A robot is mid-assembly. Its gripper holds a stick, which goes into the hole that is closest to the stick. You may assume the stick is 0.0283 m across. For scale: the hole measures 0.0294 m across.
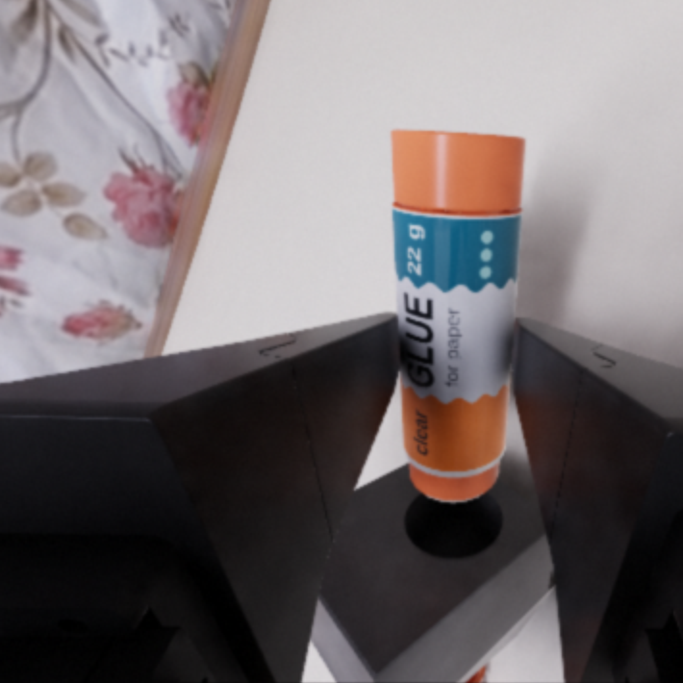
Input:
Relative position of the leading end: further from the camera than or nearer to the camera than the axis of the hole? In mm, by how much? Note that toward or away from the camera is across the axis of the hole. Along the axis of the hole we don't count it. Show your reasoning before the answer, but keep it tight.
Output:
Leading end at [454, 475], hole at [454, 517]
Gap along the axis ≈ 14.4 mm
Pushed straight in, it lands at [453, 512]
Its miss has a component of 4.9 px further from the camera
Scale that way ≈ 2.49 px/mm
Offset = 4.9 / 2.49 = 2.0 mm
Answer: Further, 2.0 mm
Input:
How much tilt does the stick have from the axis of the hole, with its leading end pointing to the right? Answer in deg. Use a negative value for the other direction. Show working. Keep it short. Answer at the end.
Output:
Leading end at [454, 475]
50 mm back along its center line: [456, 314]
If it were straight, that would be at [457, 313]
The difference has a component of 1.0 px to the left
At about 4.13 px/mm, that's 1.0 / 4.13 = 0.2 mm
Its tail end leans asin(0.2 / 50) = 0° that way
Answer: 0
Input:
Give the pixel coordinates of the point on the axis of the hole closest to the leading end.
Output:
[455, 479]
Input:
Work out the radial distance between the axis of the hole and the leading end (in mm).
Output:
2.0 mm
